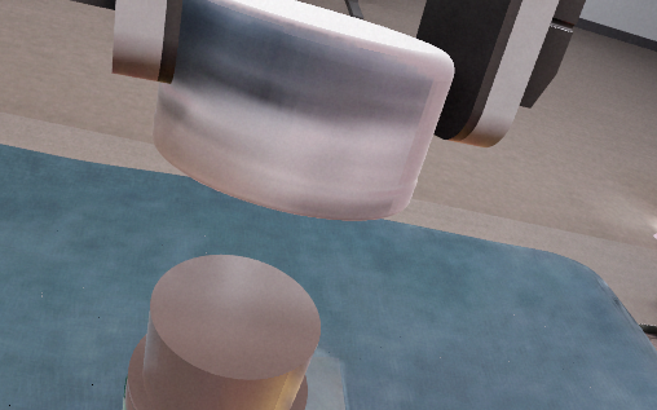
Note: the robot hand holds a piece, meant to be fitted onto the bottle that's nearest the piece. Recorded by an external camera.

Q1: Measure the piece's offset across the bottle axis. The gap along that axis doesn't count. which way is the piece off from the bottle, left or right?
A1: right
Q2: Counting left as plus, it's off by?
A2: -1 mm
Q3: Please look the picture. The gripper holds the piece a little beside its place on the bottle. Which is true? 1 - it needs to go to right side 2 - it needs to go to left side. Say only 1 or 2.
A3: 2
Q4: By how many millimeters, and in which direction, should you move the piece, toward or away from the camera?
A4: 2 mm toward the camera
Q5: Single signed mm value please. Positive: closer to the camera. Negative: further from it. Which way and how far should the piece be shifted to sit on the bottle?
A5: 2
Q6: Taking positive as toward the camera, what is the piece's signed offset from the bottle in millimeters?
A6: -2 mm
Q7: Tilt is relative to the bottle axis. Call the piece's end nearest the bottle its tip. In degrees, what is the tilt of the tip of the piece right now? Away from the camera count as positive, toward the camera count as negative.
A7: -11°
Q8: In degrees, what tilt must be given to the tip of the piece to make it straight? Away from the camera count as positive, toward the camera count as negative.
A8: +11°
